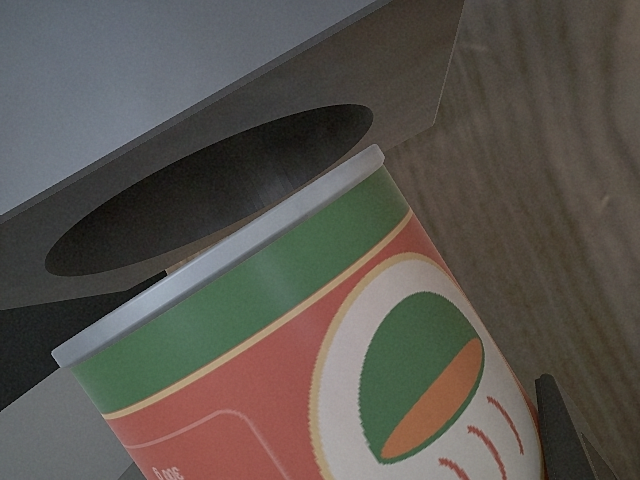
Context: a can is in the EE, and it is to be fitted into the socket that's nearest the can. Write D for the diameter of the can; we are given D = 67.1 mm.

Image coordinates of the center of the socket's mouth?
[220, 198]
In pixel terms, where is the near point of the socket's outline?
[200, 149]
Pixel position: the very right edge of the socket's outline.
[370, 126]
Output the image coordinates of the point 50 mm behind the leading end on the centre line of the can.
[365, 460]
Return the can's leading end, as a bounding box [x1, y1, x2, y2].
[49, 143, 374, 352]
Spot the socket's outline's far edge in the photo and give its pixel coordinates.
[231, 224]
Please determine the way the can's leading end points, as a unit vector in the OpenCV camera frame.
[-0.54, -0.84, -0.08]
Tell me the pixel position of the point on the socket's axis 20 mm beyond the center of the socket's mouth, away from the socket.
[265, 288]
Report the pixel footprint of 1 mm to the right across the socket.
5.1
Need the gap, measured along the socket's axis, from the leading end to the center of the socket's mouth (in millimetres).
9 mm
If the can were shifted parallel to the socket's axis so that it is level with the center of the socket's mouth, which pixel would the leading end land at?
[199, 199]
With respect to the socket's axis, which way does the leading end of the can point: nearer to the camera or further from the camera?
Nearer
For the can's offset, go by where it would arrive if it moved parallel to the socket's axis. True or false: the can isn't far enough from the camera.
True
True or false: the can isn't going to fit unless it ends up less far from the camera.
False
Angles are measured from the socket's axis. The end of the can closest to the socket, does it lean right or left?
It leans left.
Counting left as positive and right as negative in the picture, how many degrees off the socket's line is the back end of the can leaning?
-7°
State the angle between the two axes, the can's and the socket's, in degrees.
11 deg
